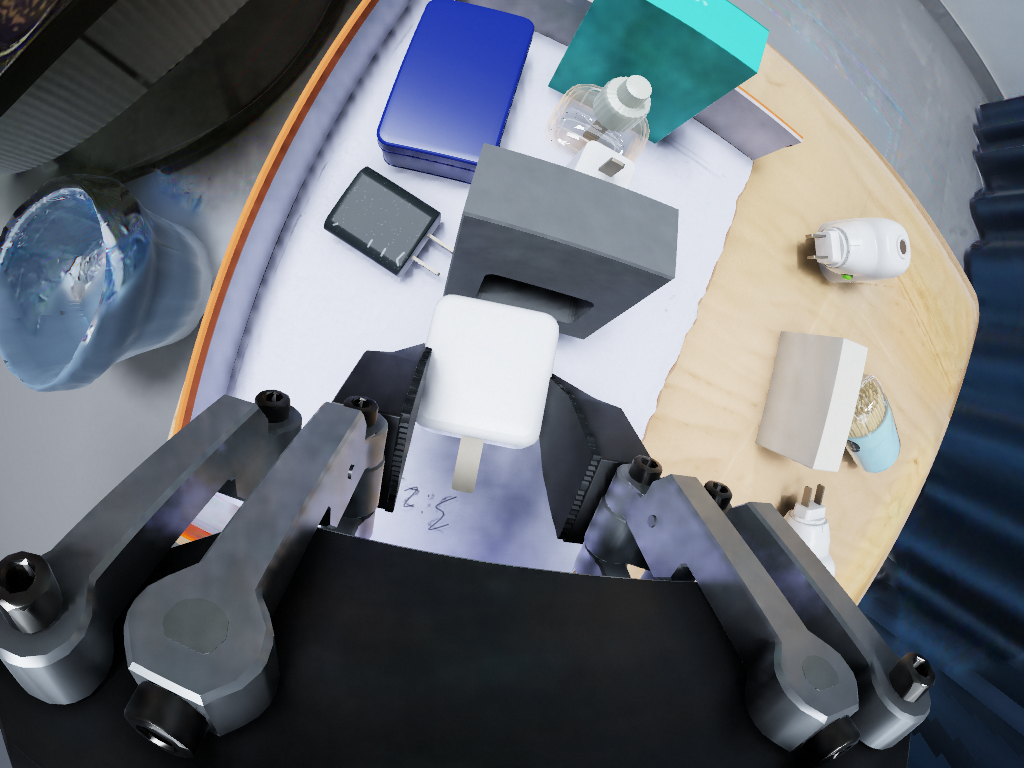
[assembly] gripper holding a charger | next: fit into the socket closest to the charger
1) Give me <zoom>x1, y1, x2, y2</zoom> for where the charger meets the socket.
<zoom>270, 180, 690, 600</zoom>
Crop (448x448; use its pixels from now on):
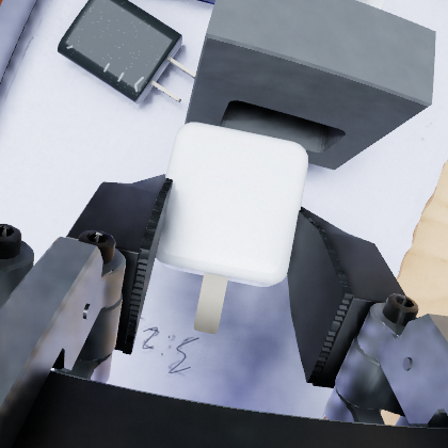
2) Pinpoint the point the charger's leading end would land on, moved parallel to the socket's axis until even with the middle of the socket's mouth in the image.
(252, 101)
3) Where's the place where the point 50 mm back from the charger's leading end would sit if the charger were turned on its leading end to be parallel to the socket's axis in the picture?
(205, 321)
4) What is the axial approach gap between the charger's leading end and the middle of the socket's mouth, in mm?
12.5 mm
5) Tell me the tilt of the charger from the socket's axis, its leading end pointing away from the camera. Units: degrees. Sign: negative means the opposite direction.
-1
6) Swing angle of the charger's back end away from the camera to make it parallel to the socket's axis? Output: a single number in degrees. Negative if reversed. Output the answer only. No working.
-1
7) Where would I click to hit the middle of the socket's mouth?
(280, 128)
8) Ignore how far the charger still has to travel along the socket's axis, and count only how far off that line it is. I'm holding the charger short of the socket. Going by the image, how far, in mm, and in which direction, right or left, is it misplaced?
9.8 mm, left
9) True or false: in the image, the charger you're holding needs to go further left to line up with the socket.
False
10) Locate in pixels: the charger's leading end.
(243, 141)
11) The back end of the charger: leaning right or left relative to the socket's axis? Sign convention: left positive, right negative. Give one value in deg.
-1
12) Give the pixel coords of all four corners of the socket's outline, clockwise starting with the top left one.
(230, 98), (349, 132), (321, 154), (218, 126)
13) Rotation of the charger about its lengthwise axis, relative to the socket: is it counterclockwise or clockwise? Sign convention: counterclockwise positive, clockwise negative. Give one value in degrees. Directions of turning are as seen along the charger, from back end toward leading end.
8
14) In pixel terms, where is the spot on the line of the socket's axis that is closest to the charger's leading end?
(273, 165)
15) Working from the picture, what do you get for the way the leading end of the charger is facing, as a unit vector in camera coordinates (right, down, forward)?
[0.19, -0.97, 0.18]
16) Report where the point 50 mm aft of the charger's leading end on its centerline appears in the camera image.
(207, 321)
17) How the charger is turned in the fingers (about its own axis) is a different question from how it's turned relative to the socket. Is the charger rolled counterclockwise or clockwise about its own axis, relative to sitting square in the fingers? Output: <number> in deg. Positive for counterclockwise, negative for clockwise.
6
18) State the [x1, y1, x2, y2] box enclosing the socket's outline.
[218, 98, 349, 154]
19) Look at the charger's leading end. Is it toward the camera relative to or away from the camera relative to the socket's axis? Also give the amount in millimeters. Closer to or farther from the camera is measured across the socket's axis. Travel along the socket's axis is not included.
Toward, 15.9 mm
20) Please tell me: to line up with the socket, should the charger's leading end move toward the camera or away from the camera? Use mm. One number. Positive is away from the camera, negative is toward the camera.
15.9
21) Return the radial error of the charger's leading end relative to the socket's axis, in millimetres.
18.6 mm
